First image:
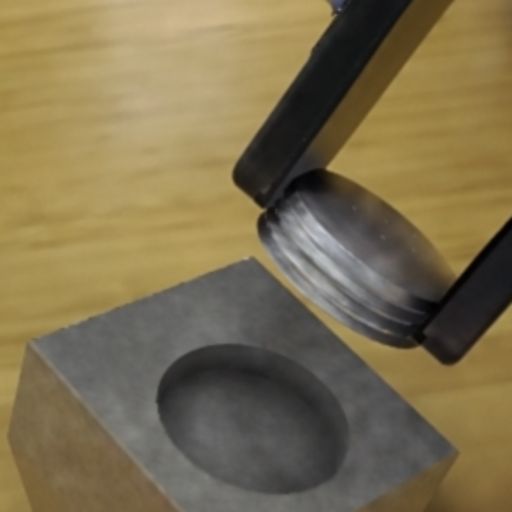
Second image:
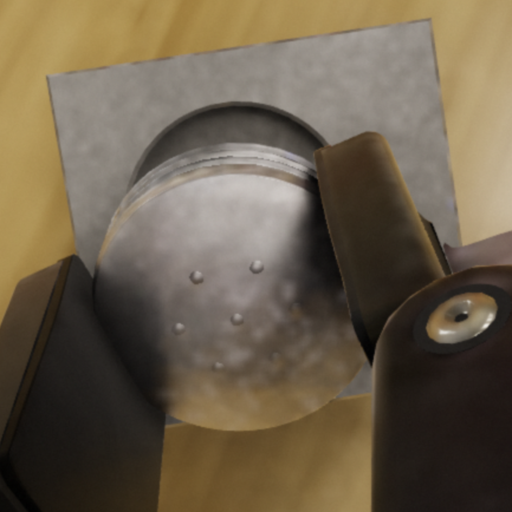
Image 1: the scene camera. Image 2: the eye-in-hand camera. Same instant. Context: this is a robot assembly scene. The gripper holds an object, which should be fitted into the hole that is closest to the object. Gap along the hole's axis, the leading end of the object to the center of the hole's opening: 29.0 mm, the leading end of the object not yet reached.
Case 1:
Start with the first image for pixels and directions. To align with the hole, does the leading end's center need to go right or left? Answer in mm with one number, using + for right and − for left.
-3.7
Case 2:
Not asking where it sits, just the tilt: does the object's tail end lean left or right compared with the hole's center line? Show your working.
Leading end at (342, 277)
10 mm back along its center line: (383, 224)
If it were straight, that would be at (366, 224)
The difference has a component of 16.2 px right
At about 7.05 px/mm, that's 16.2 / 7.05 = 2.3 mm
Its tail end leans asin(2.3 / 10) = 13° that way, so its leading end points left
Answer: Right
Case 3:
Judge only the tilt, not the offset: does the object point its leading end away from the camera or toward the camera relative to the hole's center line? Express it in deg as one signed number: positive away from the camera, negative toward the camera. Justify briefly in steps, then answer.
If it were straight, the object would be seen about 54° from end-on
It's seen about 70° from end-on
Its tail end leans 70 - 54 = 16° away from the camera, so its leading end points toward the camera
Answer: -16
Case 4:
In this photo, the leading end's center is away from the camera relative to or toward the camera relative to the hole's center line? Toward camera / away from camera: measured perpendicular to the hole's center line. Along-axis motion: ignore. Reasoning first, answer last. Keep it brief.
Leading end at (342, 277), hole at (254, 415)
Gap along the axis ≈ 29.0 mm
Pushed straight in, it lands at (282, 408)
Its miss has a component of 17.8 px away from the camera
Scale that way ≈ 4.2 px/mm
Offset = 17.8 / 4.2 = 4.2 mm
Answer: Away
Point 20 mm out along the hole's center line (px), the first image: (292, 327)
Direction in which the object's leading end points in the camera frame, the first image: [-0.52, 0.68, 0.52]
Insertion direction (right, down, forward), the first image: [-0.24, 0.64, 0.73]
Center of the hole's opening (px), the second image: (239, 219)
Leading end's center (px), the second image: (239, 275)
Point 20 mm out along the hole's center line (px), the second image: (240, 222)
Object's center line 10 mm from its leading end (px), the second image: (237, 316)
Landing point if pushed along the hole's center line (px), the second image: (238, 259)
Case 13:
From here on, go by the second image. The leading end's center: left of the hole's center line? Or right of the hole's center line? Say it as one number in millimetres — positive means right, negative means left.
-0.2
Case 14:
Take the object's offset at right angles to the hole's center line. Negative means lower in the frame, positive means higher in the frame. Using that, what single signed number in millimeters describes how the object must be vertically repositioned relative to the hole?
+5.6 mm
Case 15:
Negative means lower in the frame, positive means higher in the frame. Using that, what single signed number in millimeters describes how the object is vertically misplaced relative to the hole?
-5.6 mm
